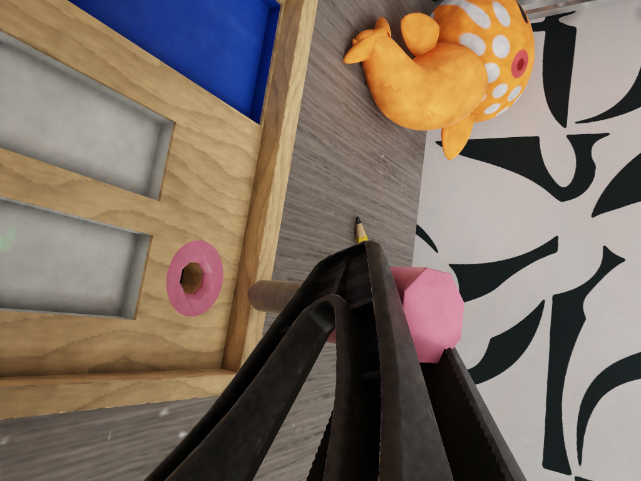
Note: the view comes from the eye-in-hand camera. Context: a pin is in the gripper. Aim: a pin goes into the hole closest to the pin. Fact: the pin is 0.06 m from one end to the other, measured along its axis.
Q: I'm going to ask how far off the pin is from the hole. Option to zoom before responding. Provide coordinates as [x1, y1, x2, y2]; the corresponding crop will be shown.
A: [120, 110, 370, 360]
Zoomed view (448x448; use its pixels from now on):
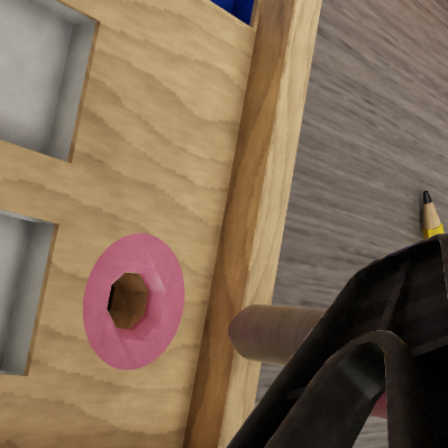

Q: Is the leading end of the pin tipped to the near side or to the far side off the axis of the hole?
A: far side

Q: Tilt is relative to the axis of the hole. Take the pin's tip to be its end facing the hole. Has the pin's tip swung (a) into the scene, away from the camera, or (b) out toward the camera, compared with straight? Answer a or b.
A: a

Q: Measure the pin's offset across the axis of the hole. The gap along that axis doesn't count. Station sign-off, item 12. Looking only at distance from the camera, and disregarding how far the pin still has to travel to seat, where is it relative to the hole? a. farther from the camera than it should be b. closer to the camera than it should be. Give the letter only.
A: b

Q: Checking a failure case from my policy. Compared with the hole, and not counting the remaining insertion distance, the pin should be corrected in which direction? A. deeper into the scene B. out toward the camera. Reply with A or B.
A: A

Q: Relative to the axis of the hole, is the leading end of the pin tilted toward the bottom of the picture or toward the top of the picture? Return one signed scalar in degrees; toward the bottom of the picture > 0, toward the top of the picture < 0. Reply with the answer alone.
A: 1.1

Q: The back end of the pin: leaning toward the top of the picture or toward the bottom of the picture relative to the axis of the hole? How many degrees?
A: up, 1.1°

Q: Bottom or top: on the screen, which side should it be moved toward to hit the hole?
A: top

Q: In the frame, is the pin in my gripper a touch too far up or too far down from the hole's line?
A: down
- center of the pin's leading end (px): (242, 330)
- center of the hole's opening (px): (137, 301)
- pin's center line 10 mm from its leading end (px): (278, 335)
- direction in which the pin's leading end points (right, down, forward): [-0.59, 0.03, 0.81]
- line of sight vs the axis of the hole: 44.7°
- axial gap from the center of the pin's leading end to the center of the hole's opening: 2.29 cm
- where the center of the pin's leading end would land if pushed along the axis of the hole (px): (131, 313)
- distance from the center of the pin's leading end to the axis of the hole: 0.22 cm
